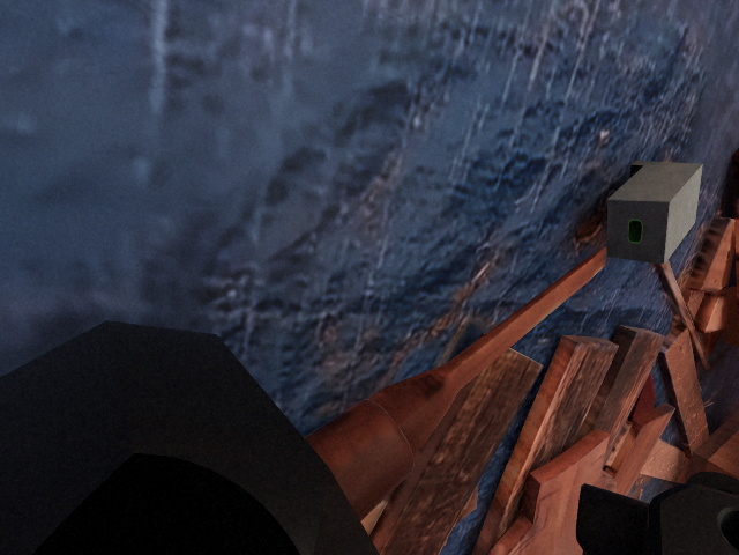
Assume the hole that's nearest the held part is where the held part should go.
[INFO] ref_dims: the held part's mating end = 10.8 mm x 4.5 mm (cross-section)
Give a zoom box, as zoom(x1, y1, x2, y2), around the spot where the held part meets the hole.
zoom(530, 170, 650, 290)
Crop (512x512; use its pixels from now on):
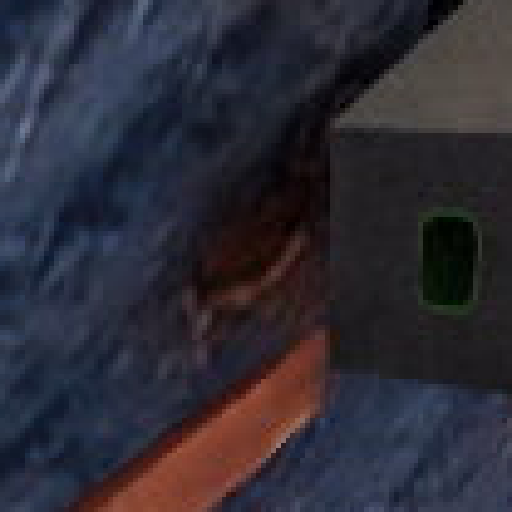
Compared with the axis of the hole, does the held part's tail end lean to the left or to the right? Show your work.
Leading end at (320, 365)
30 mm back along its center line: (154, 492)
If it were straight, that would be at (196, 499)
The difference has a component of 36.7 px to the left
At about 10.63 px/mm, that's 36.7 / 10.63 = 3.5 mm
Its tail end leans asin(3.5 / 30) = 7° that way, so its leading end points to the right
=> left
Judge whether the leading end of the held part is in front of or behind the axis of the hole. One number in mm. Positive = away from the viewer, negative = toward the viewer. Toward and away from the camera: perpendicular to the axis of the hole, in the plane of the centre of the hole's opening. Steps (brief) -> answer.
Leading end at (320, 365), hole at (447, 261)
Gap along the axis ≈ 26.4 mm
Pushed straight in, it lands at (413, 264)
Its miss has a component of 20.0 px away from the viewer
Scale that way ≈ 8.21 px/mm
Offset = 20.0 / 8.21 = 2.4 mm
=> 2.4
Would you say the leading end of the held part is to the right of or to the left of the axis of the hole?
left
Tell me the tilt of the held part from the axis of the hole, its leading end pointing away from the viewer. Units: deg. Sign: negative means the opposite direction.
-5
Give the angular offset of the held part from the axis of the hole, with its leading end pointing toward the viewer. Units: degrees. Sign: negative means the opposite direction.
5
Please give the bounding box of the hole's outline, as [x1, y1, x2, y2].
[420, 215, 476, 307]
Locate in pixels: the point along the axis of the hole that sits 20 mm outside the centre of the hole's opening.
(379, 337)
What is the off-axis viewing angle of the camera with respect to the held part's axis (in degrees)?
40
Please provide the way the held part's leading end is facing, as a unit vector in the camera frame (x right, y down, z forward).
[0.81, -0.46, 0.36]
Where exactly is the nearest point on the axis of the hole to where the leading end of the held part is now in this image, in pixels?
(355, 364)
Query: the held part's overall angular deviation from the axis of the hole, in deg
8
